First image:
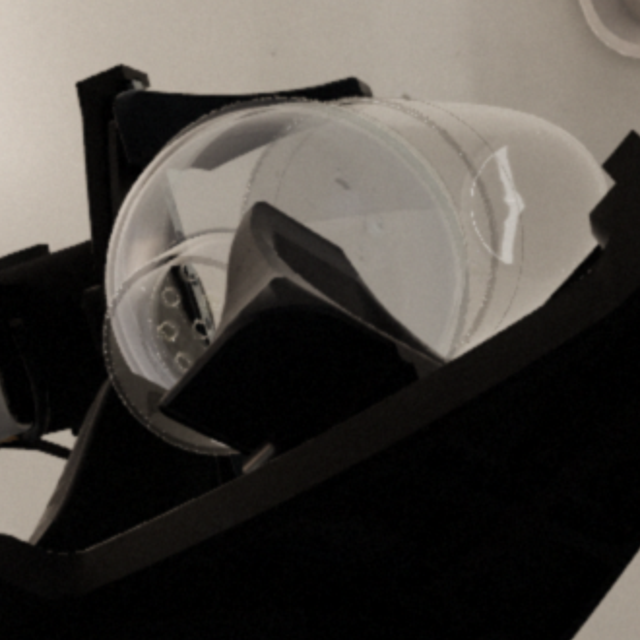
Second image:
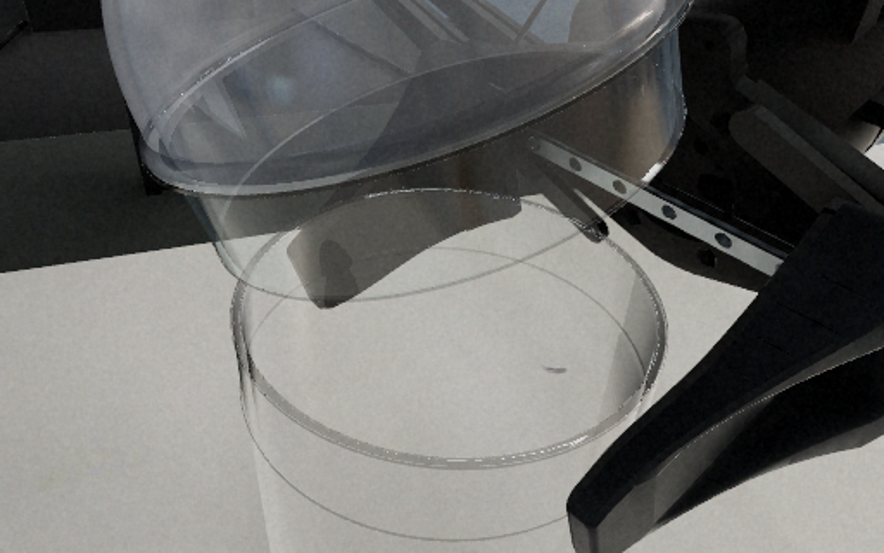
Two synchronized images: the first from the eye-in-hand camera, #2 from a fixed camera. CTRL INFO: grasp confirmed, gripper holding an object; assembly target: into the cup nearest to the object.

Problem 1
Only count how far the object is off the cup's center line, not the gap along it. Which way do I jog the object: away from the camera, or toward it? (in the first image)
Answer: away
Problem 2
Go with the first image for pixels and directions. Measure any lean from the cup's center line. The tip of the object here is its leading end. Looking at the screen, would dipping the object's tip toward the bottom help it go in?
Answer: Yes
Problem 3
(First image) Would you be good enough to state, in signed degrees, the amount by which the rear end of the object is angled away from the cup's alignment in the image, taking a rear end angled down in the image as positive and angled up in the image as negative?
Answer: +11°
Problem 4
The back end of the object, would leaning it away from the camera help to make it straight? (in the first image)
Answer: Yes
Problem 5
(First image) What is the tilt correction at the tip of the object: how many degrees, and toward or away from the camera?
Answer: 16° toward the camera
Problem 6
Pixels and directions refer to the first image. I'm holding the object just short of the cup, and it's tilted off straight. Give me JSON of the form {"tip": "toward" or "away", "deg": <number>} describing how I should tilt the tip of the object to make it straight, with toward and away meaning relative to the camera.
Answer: {"tip": "toward", "deg": 16}
